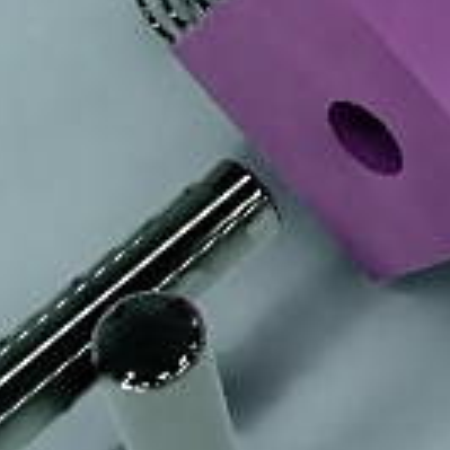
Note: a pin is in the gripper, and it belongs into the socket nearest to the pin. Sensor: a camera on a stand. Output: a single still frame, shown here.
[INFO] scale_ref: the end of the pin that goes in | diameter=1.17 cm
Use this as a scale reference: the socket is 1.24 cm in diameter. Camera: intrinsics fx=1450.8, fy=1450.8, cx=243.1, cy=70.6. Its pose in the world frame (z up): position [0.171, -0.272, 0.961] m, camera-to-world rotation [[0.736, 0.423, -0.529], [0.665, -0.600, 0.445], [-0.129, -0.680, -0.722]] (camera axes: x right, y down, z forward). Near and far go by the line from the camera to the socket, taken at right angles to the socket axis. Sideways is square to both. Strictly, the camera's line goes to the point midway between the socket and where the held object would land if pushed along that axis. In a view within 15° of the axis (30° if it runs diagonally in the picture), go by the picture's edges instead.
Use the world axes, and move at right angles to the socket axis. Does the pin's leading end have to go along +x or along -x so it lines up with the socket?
+x
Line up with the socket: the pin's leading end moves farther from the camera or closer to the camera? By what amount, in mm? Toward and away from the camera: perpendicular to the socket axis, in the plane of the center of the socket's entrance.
Closer, 2 mm
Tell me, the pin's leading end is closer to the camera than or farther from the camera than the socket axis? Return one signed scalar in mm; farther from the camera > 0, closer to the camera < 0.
+2
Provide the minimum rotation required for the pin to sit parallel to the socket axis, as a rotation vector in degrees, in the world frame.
[-3, 0, 6]
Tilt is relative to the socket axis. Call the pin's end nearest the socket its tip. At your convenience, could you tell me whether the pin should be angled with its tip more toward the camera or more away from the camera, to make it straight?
Away
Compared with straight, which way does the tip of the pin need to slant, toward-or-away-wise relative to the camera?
Away from the camera
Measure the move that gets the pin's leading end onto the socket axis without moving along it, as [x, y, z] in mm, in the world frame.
[5.6, 0.0, -0.7]
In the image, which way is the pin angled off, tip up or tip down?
Tip down
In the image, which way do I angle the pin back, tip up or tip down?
Tip up
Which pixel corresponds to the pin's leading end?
(253, 191)
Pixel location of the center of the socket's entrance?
(364, 138)
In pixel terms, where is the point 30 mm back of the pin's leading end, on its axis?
(70, 344)
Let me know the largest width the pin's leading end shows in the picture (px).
92 px
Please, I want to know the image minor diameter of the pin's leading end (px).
29 px
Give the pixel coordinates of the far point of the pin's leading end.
(243, 201)
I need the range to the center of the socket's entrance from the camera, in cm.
19.0 cm
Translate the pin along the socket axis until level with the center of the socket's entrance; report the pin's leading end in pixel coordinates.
(331, 116)
